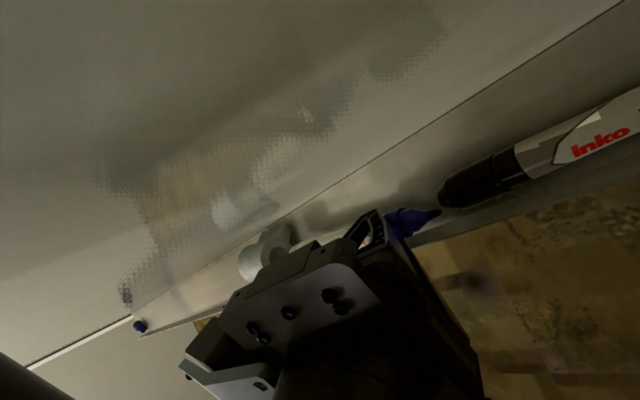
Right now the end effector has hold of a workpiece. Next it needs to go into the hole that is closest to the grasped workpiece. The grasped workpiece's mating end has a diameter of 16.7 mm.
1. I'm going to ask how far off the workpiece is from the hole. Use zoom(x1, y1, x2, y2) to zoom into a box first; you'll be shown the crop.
zoom(230, 210, 330, 310)
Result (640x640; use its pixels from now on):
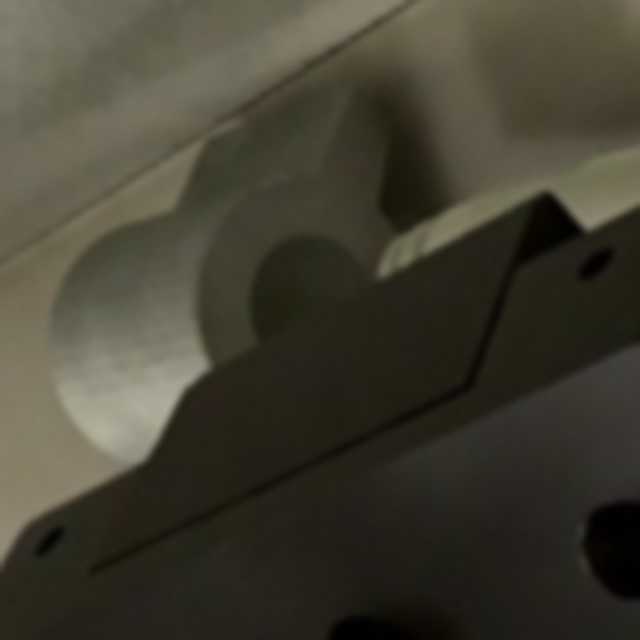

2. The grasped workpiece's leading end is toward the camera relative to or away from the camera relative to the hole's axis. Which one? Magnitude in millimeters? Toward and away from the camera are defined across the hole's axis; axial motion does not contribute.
4.9 mm away

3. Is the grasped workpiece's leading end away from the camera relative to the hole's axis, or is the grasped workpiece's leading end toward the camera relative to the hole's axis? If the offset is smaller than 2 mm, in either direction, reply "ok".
Away
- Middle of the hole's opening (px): (313, 308)
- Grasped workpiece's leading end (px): (420, 285)
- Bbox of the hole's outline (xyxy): [249, 234, 375, 383]
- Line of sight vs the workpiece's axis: 39°
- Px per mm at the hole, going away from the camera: 6.6
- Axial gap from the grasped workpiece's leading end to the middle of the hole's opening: 16.4 mm
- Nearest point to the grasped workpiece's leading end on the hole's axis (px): (387, 291)
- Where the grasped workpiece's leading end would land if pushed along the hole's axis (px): (345, 301)
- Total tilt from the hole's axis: 3°
